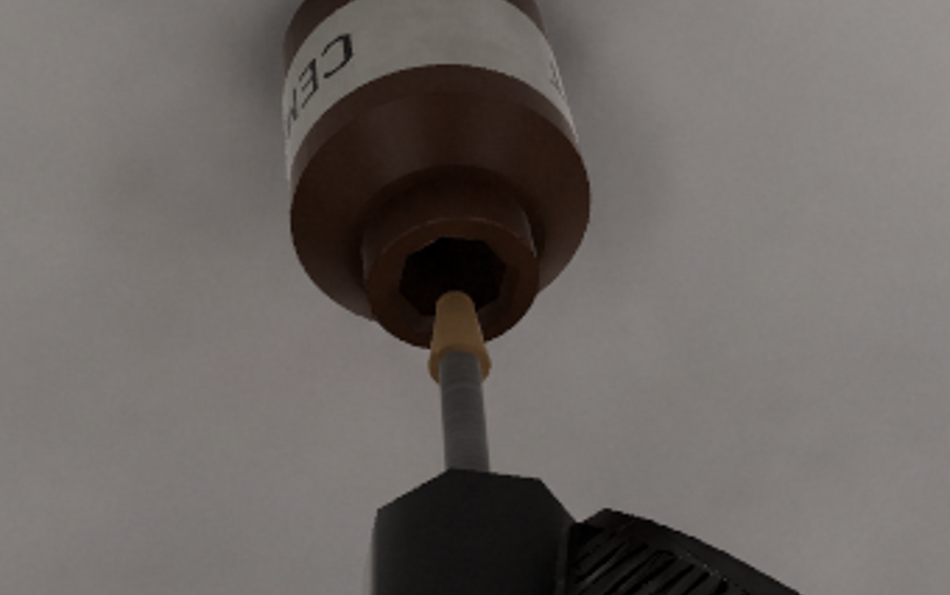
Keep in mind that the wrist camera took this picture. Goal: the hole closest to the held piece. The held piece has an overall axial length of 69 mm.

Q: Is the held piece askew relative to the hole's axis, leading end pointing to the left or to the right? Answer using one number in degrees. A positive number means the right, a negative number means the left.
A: 3
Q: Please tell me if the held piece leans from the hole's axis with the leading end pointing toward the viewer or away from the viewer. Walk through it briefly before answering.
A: If it were straight, the held piece would be seen about 42° from end-on
It's seen about 37° from end-on
Its rear end leans 42 - 37 = 5° toward the viewer, so its leading end points away from the viewer
So: Away
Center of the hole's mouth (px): (453, 286)
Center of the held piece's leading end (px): (454, 298)
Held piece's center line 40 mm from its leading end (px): (472, 530)
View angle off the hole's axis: 42 degrees
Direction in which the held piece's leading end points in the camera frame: [-0.04, -0.40, 0.91]
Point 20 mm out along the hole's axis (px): (473, 402)
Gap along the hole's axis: 2.6 mm
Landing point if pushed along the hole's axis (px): (451, 284)
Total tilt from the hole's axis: 7 degrees
